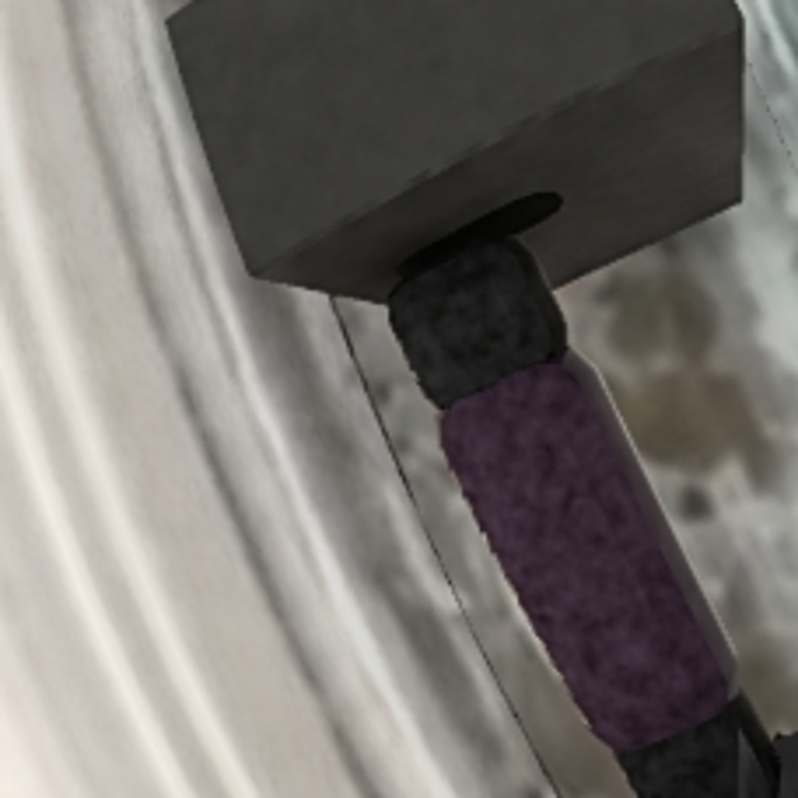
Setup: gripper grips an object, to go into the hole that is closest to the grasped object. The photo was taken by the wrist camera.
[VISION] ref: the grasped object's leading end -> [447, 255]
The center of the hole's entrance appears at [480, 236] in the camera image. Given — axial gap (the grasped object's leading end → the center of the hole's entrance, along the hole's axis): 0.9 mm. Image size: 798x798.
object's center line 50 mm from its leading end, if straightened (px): [638, 655]
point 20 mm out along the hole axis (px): [550, 393]

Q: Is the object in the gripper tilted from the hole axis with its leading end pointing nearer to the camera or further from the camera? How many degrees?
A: nearer, 7 deg
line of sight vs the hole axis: 75 deg

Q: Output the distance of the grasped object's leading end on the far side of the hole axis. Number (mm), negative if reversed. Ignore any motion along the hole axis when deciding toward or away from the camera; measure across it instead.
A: -2
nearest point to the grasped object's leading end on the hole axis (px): [483, 243]

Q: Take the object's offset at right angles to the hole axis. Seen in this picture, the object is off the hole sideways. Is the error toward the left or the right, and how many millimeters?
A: Toward the left, 4 mm

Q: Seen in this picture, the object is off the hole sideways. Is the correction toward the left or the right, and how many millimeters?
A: Toward the right, 4 mm
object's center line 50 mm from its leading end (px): [634, 642]
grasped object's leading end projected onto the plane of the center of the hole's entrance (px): [444, 248]
